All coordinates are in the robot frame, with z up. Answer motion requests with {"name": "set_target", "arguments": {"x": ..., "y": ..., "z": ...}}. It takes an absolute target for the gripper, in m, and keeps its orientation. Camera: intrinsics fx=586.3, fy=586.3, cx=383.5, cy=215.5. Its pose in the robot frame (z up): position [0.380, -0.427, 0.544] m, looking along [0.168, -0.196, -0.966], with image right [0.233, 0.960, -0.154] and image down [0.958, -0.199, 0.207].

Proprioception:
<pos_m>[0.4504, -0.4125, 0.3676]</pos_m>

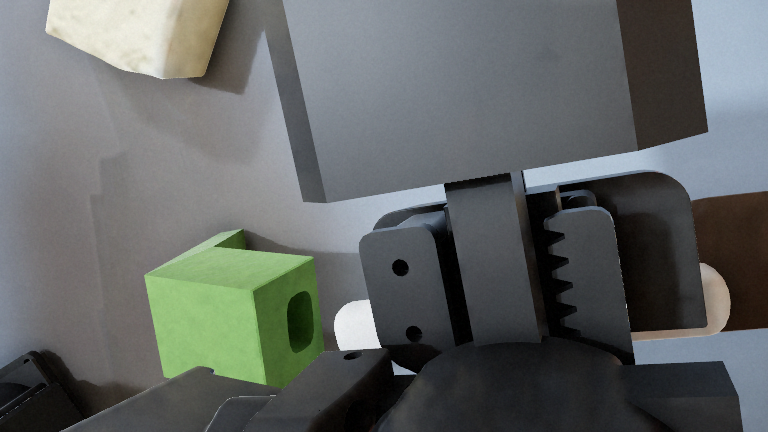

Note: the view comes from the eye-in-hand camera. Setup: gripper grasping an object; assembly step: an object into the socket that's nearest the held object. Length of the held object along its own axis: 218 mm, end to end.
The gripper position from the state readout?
[0.4504, -0.4125, 0.3676]

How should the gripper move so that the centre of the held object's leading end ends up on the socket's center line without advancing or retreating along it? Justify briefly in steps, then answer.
Now at [0.4504, -0.4125, 0.3676]
Move by [-0.0049, -0.0009, 0.0050]
x: 0.4504 - 0.0049 = 0.4455
y: -0.4125 - 0.0009 = -0.4134
z: 0.3676 + 0.0050 = 0.3726
Answer: {"name": "set_target", "arguments": {"x": 0.4455, "y": -0.4134, "z": 0.3726}}
